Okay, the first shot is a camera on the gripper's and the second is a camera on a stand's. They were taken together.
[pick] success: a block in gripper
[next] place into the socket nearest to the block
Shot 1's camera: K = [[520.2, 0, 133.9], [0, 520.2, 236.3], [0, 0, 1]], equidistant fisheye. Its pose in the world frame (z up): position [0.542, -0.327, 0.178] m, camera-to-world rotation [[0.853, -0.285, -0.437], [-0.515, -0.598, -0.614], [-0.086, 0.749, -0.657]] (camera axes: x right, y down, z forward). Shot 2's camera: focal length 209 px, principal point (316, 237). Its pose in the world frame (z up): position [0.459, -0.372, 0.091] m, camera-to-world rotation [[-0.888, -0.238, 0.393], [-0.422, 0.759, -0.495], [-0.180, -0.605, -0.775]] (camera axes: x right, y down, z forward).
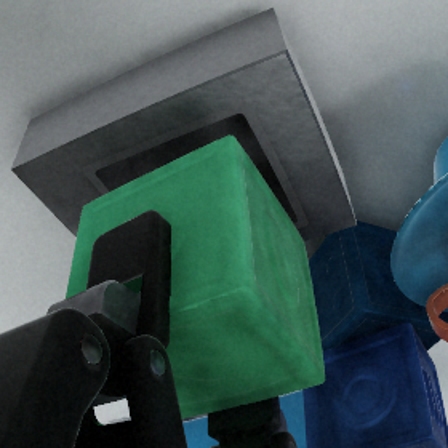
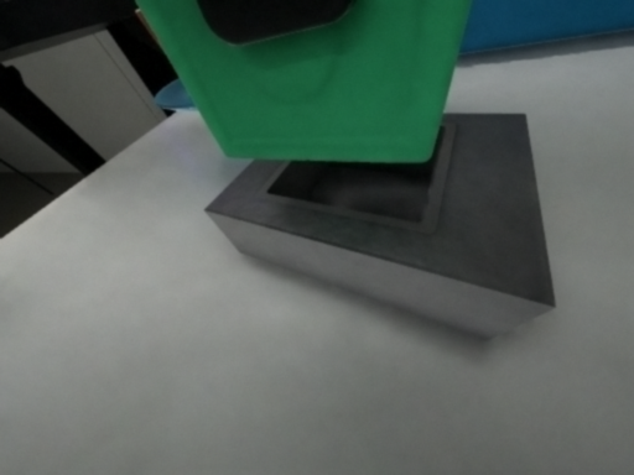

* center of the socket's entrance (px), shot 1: (200, 197)
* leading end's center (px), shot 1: (197, 222)
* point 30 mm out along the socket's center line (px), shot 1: (200, 262)
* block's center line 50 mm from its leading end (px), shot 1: (200, 360)
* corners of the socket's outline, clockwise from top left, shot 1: (92, 172), (242, 111), (299, 222), (168, 262)
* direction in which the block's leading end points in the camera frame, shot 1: [0.06, -0.74, 0.66]
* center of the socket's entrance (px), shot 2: (358, 158)
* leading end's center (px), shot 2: (339, 113)
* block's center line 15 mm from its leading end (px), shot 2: (332, 51)
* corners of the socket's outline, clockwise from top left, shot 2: (323, 122), (446, 125), (424, 223), (264, 192)
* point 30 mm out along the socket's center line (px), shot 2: (356, 65)
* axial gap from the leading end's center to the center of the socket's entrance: 20.6 mm
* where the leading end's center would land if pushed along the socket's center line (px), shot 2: (344, 169)
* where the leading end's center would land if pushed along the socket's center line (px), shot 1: (197, 179)
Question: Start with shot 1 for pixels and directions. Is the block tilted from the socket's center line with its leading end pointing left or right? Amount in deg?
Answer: left, 1.5°
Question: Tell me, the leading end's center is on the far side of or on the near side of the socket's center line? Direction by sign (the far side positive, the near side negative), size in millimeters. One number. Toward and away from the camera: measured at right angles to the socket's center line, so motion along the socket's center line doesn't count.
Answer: -8.9
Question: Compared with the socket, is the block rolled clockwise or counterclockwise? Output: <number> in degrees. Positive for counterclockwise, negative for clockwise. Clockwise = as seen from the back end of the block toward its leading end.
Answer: 4.5
